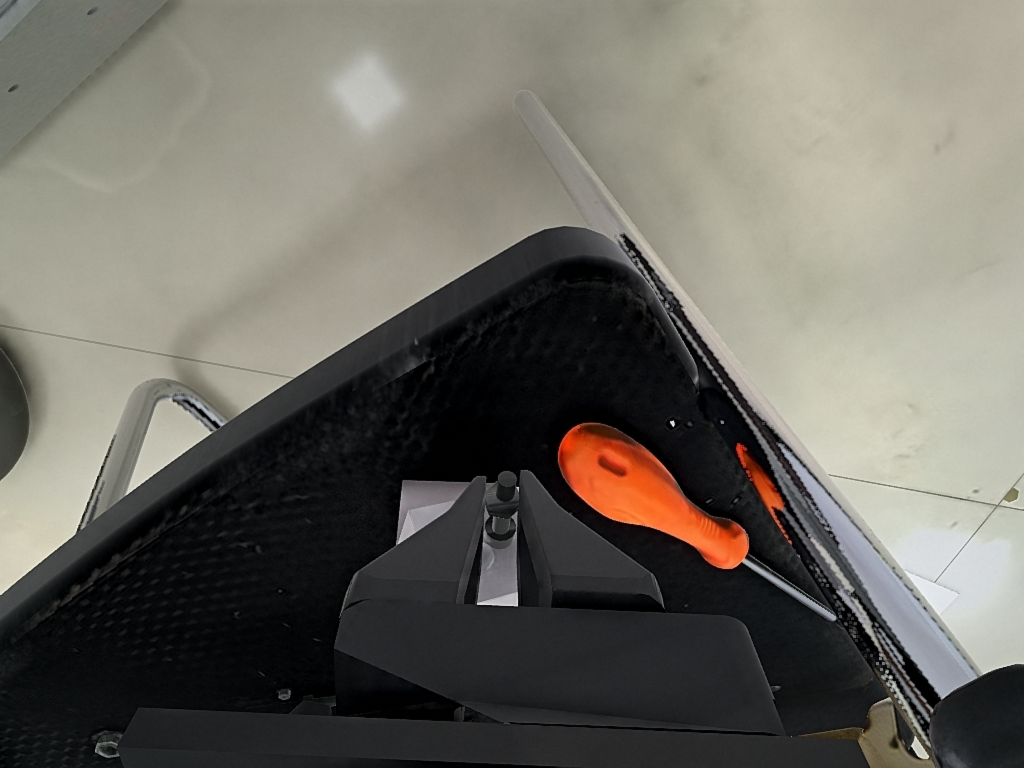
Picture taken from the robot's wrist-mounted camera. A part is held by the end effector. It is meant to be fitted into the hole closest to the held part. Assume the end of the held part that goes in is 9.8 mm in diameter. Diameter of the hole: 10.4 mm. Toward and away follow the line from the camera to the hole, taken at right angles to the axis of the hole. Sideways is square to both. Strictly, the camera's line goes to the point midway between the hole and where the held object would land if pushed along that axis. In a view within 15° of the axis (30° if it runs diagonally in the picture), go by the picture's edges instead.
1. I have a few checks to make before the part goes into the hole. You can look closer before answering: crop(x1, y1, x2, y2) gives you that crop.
crop(440, 470, 560, 590)
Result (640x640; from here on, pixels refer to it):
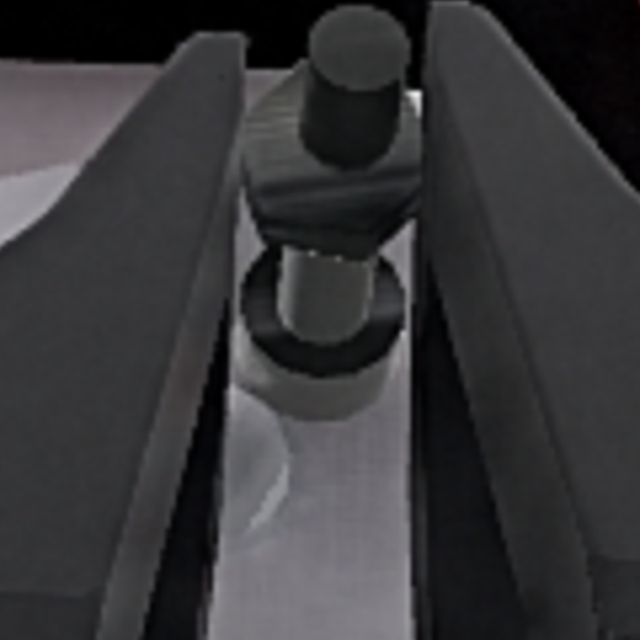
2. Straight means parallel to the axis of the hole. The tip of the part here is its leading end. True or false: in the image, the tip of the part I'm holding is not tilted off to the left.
True
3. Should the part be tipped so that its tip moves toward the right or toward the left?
Its tip should move toward the left.
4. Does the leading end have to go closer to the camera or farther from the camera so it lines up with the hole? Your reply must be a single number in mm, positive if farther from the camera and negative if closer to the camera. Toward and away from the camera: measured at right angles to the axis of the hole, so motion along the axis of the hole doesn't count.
-3
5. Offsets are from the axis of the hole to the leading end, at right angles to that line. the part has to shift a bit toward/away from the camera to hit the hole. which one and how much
toward, 3 mm
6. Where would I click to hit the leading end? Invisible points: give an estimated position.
(316,354)
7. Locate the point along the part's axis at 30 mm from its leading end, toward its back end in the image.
(353,75)
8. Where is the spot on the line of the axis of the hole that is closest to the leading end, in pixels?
(254,374)
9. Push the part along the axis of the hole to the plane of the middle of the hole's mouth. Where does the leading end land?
(267,437)
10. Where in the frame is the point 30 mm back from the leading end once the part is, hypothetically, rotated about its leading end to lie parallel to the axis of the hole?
(457,109)
